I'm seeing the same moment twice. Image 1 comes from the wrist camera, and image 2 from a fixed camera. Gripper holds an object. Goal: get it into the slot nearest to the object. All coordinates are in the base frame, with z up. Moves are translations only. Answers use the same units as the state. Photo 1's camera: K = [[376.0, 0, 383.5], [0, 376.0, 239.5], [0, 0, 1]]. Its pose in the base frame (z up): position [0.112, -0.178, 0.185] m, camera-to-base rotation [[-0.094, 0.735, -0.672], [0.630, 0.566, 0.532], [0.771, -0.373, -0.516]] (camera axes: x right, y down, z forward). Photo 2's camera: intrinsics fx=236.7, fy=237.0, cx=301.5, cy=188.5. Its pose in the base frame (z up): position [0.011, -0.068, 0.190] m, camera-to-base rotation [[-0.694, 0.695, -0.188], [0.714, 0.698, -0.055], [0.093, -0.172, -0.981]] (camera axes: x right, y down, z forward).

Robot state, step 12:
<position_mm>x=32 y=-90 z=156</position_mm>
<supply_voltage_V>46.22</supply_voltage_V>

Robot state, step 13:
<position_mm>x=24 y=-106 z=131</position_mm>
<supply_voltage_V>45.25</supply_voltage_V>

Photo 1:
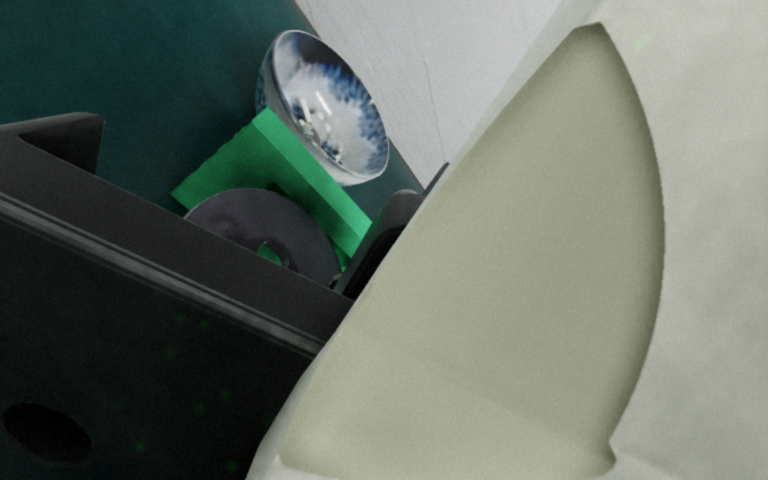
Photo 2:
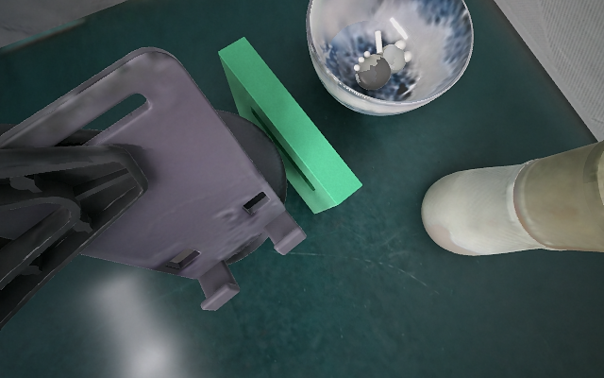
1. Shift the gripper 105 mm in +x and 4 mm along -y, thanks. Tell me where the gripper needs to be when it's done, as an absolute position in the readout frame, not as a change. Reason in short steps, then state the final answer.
Now at x=24 y=-106 z=131
Move by x=105 y=-4 z=0
x: 24 + 105 = 129
y: -106 - 4 = -110
z: 131 + 0 = 131
So: x=129 y=-110 z=131

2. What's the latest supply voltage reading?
45.25 V
